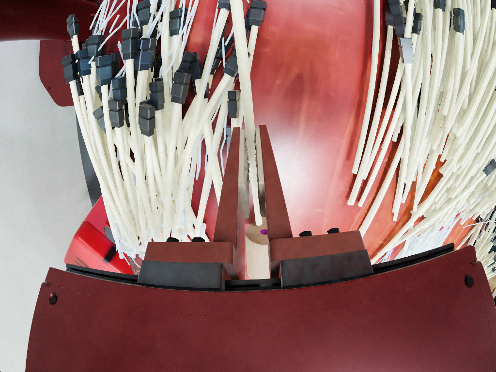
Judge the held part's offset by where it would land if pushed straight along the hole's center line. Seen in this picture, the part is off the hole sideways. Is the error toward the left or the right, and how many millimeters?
Toward the left, 4 mm
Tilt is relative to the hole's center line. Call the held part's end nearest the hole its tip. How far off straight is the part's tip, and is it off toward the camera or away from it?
14.7°, away from the camera
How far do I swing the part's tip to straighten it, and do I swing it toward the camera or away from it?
14.7°, toward the camera
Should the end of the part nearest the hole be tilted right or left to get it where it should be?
left
